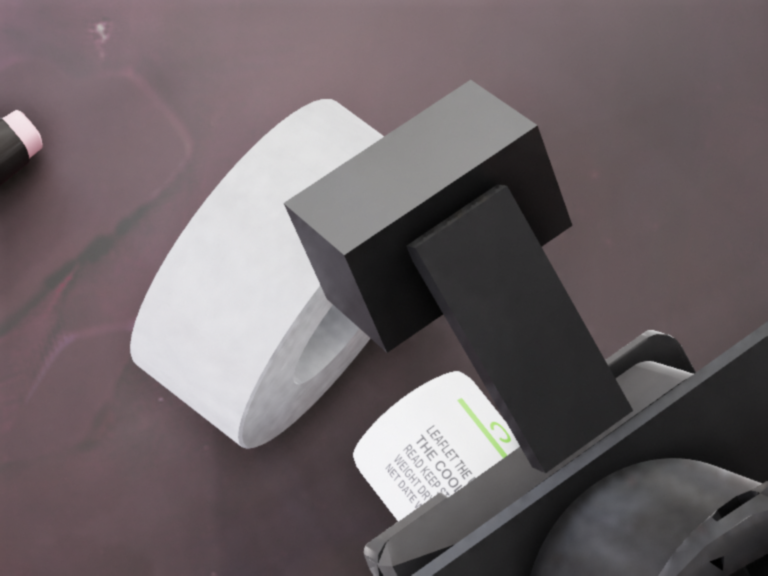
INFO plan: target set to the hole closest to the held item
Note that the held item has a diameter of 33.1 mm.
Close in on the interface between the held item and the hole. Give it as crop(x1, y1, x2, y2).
crop(220, 210, 570, 560)
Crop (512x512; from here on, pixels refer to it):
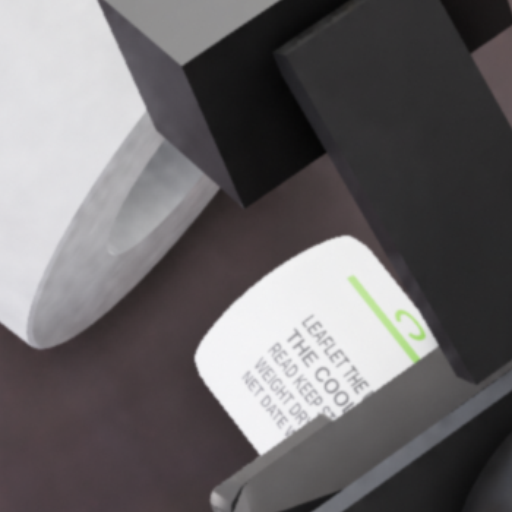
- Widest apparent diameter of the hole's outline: 246 px
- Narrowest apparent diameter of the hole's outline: 52 px
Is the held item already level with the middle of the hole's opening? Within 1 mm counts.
No
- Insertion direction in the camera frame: [-0.78, -0.59, 0.20]
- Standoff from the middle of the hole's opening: 24.5 mm
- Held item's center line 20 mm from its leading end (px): (350, 396)
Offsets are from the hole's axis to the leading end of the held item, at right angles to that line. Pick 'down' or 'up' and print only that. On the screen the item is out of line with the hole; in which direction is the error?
down
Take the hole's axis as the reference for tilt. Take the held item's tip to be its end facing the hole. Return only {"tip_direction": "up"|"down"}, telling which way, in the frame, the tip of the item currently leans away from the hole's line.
{"tip_direction": "up"}
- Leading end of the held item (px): (272, 297)
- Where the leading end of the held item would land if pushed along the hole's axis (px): (151, 205)
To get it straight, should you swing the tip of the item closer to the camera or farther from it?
closer
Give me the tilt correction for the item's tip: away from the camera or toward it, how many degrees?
Toward the camera, 5.3°
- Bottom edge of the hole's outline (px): (110, 254)
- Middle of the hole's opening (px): (185, 155)
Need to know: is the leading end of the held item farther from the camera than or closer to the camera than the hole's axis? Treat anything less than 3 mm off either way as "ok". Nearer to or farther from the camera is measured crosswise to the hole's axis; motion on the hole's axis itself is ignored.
ok
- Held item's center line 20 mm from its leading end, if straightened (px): (373, 374)
